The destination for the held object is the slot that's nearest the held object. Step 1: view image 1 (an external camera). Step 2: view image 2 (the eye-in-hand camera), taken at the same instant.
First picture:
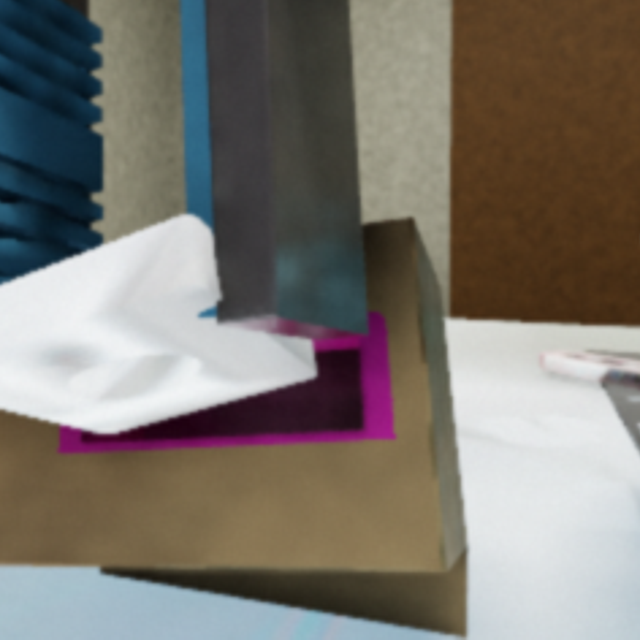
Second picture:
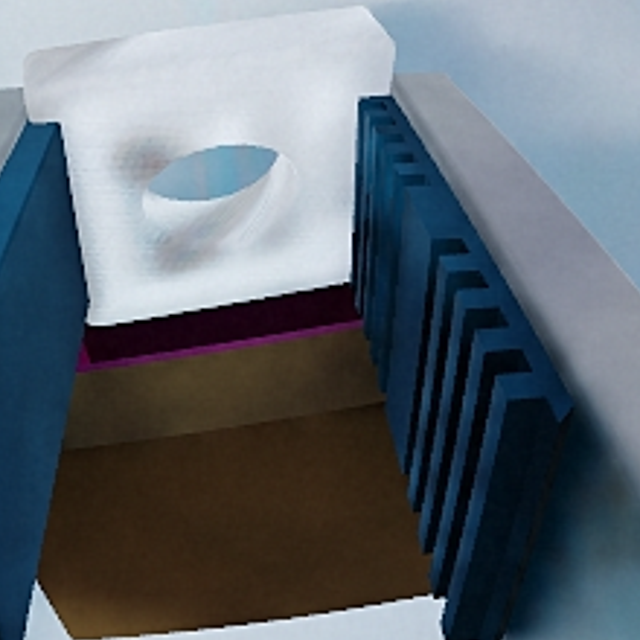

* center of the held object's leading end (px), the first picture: (205,379)
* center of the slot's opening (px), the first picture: (213,385)
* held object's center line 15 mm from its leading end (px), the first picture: (131,345)
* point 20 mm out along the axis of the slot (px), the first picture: (137,361)
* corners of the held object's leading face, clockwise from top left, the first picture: (105,382), (312,318), (321,376), (106,435)
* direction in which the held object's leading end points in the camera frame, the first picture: [0.46, 0.38, 0.80]
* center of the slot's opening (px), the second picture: (225,304)
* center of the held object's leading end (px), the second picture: (219,285)
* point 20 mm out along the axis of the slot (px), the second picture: (190,146)
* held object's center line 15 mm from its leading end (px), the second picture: (215,174)
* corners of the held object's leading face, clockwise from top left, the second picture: (79,286), (341,241), (361,283), (85,332)
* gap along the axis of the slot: 3 mm
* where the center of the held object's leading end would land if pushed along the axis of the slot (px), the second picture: (224,306)
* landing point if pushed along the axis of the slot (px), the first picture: (214,382)
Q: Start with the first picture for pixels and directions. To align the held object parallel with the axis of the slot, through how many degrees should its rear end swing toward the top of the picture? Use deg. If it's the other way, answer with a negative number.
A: -4
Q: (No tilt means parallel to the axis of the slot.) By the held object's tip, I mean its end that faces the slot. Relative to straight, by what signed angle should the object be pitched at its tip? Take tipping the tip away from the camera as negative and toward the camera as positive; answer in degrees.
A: -10°
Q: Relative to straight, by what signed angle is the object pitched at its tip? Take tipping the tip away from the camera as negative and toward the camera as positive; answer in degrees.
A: +10°
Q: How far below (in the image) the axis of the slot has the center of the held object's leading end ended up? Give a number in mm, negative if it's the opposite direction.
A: 0
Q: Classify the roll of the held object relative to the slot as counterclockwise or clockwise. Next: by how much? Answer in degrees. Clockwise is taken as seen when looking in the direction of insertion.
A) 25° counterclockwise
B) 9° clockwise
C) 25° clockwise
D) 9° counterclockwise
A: D
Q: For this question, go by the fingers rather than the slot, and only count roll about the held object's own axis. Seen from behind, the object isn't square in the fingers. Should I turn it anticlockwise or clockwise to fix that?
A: clockwise
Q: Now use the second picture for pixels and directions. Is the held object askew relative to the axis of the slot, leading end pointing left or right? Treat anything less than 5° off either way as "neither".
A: left
